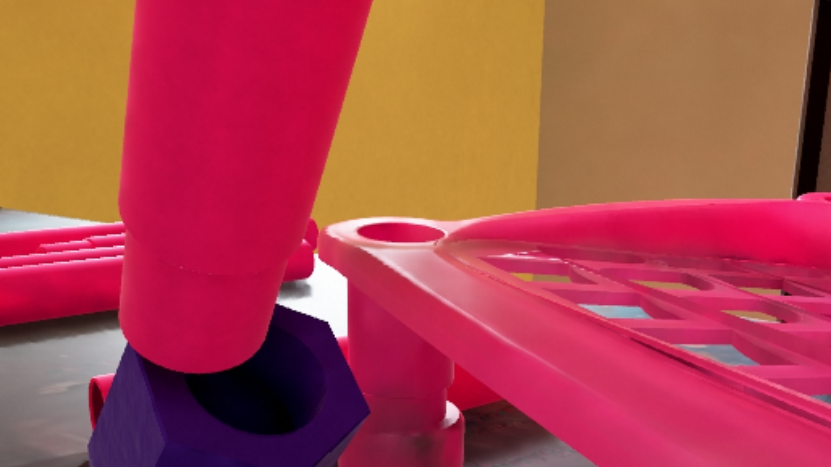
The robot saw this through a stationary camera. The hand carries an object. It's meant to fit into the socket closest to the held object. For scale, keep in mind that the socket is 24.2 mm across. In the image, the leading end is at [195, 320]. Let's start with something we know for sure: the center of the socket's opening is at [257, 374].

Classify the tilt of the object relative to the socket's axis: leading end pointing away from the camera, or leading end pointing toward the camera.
away

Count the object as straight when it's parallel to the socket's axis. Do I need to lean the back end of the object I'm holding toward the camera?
No.
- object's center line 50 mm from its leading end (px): [245, 60]
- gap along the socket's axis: 0.40 cm
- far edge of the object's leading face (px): [219, 275]

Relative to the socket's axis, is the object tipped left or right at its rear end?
left

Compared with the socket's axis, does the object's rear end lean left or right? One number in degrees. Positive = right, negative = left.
-8
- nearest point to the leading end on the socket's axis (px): [265, 359]
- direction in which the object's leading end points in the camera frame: [-0.37, 0.68, 0.64]
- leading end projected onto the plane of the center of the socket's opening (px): [188, 336]
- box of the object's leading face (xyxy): [118, 271, 266, 376]

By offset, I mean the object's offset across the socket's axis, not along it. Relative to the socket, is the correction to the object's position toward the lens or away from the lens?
Toward the lens

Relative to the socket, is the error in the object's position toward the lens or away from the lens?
Away from the lens
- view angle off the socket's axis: 42°
